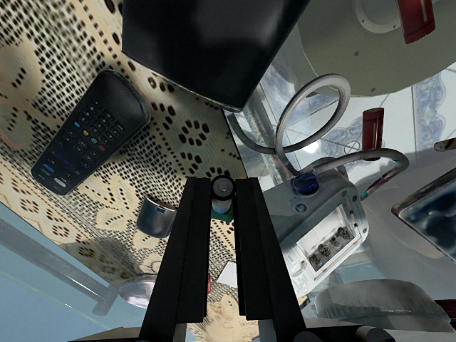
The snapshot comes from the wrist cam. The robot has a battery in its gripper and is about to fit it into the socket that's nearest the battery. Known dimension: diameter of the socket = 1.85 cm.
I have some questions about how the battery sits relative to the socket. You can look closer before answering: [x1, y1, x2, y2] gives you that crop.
[180, 150, 280, 250]
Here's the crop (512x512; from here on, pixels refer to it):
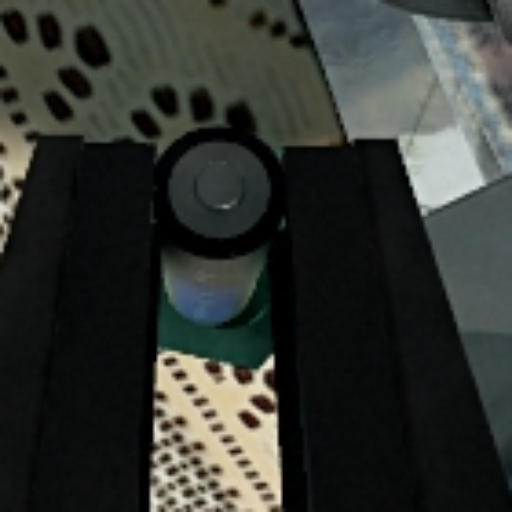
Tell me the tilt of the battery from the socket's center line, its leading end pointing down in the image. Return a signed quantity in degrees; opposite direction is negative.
+6
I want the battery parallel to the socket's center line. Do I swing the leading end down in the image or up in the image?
Up
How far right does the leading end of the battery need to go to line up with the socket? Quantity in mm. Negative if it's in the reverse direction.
+2.8
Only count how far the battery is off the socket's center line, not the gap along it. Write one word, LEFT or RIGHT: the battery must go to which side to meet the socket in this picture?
RIGHT
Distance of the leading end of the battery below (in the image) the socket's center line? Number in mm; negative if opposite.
+1.9
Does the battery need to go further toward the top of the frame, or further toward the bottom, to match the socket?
Further toward the top
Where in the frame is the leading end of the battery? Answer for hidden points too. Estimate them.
[209, 280]
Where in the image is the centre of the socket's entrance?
[227, 268]
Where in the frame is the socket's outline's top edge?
[227, 211]
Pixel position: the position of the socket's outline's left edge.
[169, 268]
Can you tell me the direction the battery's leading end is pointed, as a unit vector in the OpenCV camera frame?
[-0.06, 0.40, 0.91]
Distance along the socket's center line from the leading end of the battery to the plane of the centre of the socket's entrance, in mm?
Can't tell exactly when looking along the axis: probably 0 to 5 mm. A side view would help.
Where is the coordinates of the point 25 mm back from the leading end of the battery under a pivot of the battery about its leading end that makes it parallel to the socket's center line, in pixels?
[213, 264]
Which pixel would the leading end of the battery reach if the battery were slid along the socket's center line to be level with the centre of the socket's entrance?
[209, 280]
